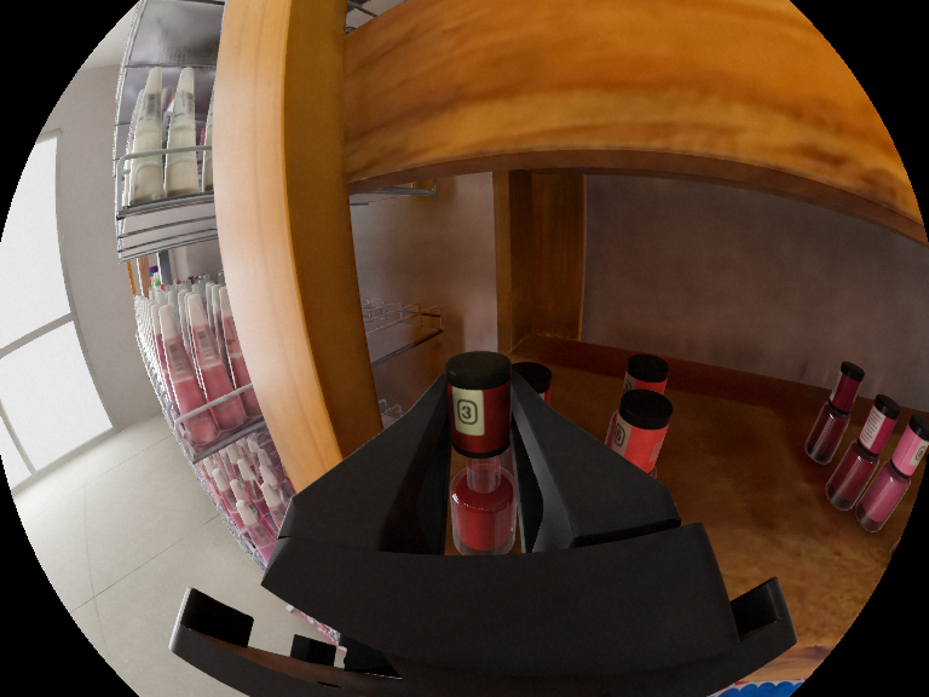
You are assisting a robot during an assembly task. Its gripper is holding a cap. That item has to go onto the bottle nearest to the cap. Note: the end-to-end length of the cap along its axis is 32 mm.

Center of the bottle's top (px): [483, 461]
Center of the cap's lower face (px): [481, 441]
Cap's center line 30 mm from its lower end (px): [478, 365]
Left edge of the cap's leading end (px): [452, 441]
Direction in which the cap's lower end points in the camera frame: [0.06, 0.95, 0.31]
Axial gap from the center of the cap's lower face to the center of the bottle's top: 8.7 mm
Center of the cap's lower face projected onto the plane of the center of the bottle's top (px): [481, 458]

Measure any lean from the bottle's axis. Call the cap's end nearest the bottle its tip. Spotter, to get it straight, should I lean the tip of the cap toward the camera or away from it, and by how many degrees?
Away from the camera, 5°

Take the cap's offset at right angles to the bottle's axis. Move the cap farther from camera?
No

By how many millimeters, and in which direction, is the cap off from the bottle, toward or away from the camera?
1.7 mm away from the camera
